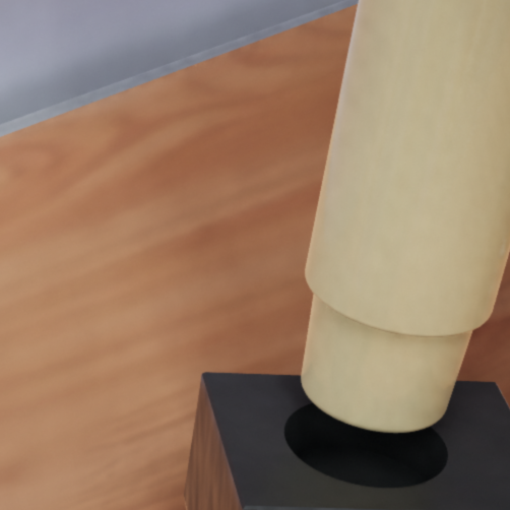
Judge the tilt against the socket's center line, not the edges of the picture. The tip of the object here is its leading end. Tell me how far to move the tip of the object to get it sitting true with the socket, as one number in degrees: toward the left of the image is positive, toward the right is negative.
-2°
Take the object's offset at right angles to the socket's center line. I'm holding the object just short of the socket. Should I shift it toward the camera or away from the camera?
I should shift it toward the camera.
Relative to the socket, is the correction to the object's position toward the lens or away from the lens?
Toward the lens
